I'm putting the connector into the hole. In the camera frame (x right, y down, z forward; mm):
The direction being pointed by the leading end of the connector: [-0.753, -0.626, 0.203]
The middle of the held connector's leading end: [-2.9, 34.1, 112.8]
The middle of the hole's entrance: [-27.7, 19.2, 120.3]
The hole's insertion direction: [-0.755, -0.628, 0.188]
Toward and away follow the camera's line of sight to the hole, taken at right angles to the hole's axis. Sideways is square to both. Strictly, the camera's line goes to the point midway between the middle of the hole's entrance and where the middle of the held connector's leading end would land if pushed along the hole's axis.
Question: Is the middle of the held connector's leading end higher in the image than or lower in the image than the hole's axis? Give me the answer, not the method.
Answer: Higher

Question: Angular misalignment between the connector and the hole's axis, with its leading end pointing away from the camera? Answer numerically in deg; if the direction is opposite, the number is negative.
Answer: +1

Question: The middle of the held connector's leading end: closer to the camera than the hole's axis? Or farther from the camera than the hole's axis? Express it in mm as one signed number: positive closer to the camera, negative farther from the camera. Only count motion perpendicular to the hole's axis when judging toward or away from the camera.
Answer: +3.0

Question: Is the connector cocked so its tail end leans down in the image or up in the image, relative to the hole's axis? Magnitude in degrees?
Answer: 0°
